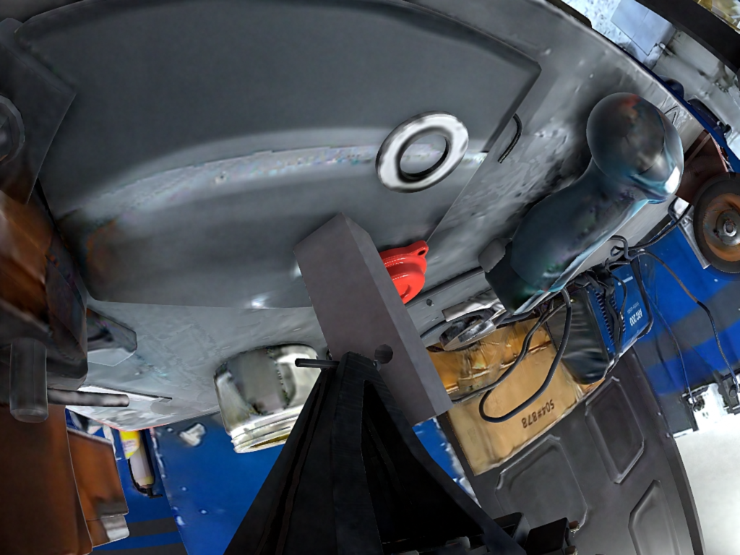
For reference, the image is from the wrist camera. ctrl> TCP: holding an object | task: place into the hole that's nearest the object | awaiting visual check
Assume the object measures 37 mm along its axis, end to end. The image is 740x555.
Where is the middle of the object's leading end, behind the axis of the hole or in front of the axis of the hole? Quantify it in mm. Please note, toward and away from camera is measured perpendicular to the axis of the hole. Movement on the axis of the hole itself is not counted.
1.2 mm behind
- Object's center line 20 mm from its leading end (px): (338, 364)
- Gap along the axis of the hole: 2.4 mm
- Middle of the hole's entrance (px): (383, 354)
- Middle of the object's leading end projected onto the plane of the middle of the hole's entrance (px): (379, 365)
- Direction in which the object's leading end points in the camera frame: [0.62, 0.22, 0.75]
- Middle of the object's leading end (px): (377, 365)

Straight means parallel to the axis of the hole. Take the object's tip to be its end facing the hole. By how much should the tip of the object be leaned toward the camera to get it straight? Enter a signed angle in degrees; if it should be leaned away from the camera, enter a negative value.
-12°

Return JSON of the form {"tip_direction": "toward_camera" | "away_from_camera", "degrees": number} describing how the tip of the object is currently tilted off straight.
{"tip_direction": "toward_camera", "degrees": 12}
